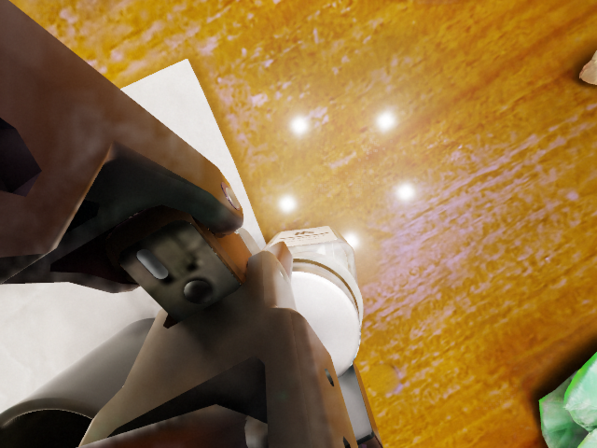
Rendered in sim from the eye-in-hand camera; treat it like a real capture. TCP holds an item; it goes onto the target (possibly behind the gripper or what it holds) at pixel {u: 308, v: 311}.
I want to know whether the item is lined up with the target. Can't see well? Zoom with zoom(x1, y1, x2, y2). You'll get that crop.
zoom(210, 178, 480, 448)
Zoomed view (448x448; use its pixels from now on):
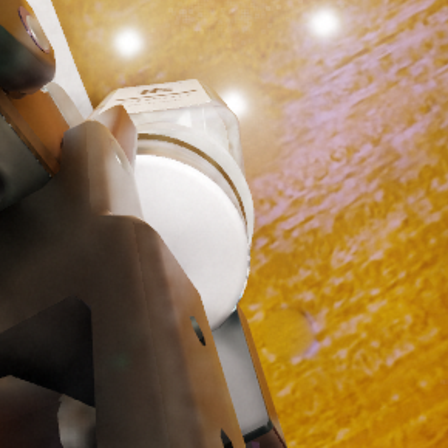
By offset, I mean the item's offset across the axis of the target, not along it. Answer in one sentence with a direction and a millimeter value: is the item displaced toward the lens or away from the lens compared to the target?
It is displaced 1.8 mm away from the lens.
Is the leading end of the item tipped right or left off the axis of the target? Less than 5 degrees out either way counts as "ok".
ok
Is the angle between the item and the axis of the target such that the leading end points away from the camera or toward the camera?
toward
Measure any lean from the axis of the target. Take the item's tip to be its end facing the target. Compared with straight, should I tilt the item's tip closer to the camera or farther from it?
Farther from the camera.
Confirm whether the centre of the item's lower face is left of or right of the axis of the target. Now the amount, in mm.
left, 3.8 mm
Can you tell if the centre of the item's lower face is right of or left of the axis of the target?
left
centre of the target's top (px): (162, 220)
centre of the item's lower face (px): (144, 231)
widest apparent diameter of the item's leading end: 203 px
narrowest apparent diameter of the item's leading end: 191 px
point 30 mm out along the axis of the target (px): (162, 283)
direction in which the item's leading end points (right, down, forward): [0.04, -0.15, 0.99]
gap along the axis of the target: 2.4 mm
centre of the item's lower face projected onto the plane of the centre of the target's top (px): (145, 227)
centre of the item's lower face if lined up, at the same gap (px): (162, 224)
